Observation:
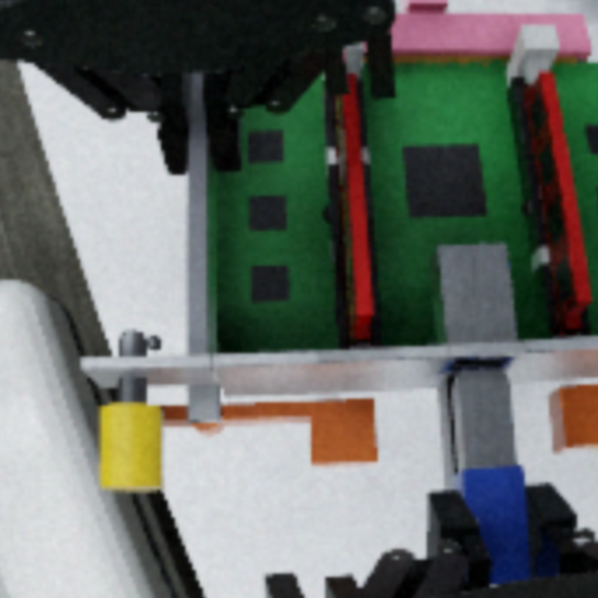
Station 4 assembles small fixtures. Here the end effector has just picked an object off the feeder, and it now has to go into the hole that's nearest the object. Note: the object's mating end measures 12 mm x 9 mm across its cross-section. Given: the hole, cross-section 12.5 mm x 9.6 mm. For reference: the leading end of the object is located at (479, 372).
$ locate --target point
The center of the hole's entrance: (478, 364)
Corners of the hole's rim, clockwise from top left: (455, 361), (510, 358), (500, 367), (448, 370)
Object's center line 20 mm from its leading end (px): (486, 457)
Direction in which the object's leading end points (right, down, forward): [-0.04, -0.93, 0.37]
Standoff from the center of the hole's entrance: 2.7 mm
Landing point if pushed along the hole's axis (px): (478, 361)
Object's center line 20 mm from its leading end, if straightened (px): (486, 457)
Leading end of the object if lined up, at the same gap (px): (479, 375)
